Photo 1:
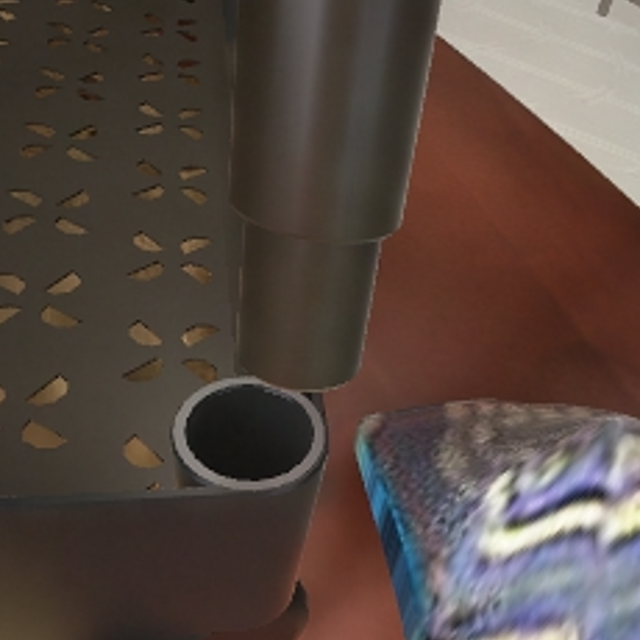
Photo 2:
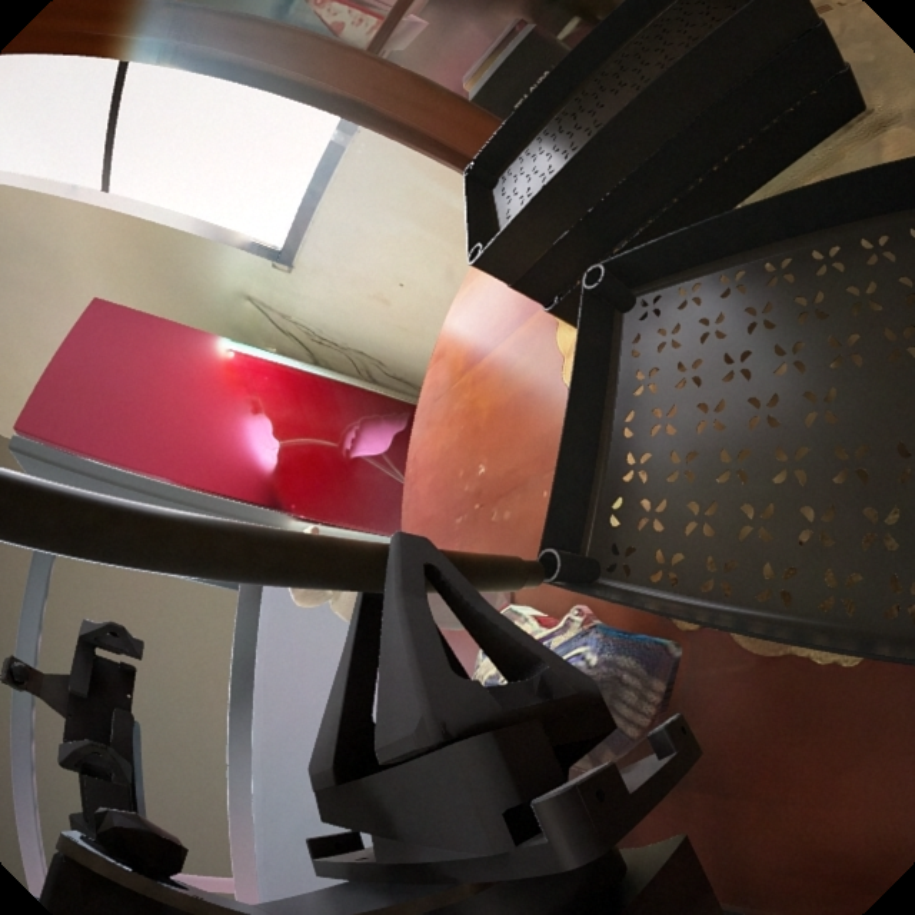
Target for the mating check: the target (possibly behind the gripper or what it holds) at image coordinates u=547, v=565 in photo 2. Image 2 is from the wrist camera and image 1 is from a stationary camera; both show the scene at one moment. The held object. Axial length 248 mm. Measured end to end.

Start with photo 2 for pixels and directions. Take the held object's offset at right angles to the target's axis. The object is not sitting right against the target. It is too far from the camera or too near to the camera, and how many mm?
Too near to the camera, by 1.3 mm.

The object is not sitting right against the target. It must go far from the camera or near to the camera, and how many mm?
Far from the camera, by 1.3 mm.

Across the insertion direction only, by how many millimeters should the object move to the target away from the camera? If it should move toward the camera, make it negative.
+1.3 mm

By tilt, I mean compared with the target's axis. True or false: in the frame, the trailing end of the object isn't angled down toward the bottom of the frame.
False

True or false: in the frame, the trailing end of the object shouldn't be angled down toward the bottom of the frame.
True

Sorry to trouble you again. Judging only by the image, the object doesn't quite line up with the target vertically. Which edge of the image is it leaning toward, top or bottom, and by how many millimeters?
Bottom, 5.0 mm

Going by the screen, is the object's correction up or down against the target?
The correction is up on the screen.

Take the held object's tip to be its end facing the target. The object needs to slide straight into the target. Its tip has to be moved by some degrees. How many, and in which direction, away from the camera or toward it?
14 degrees, toward the camera.

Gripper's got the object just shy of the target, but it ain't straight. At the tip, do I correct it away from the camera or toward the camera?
Toward
